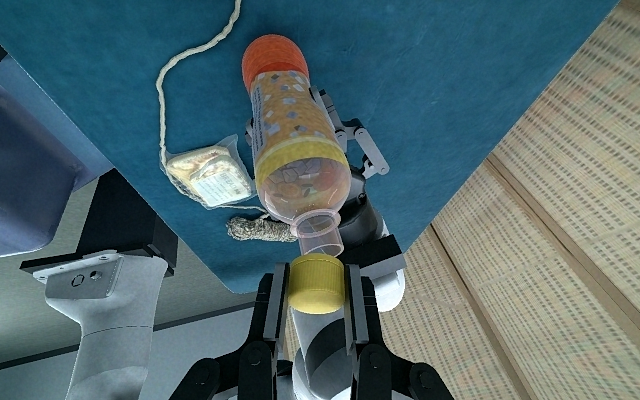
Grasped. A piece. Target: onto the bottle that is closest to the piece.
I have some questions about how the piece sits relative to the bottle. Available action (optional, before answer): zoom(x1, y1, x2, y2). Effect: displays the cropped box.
zoom(270, 230, 370, 330)
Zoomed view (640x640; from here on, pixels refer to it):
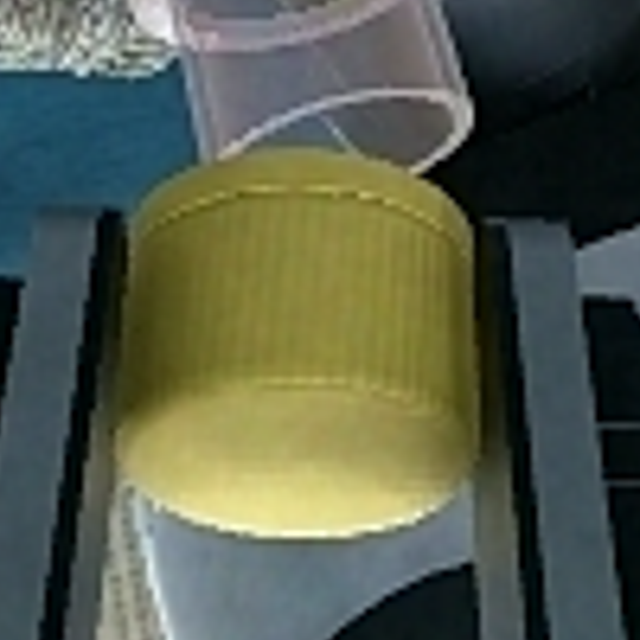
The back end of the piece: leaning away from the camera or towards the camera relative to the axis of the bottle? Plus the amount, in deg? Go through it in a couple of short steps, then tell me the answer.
If it were straight, the piece would be seen about 72° from end-on
It's seen about 59° from end-on
Its back end leans 72 - 59 = 13° towards the camera, so its leading end points away from the camera
Final answer: Towards, 13°
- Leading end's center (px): (301, 245)
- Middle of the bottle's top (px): (342, 152)
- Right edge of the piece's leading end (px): (470, 235)
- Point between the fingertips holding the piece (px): (299, 336)
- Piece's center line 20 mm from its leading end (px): (294, 467)
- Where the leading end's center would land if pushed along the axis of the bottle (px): (283, 176)
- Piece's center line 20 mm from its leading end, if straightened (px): (359, 475)
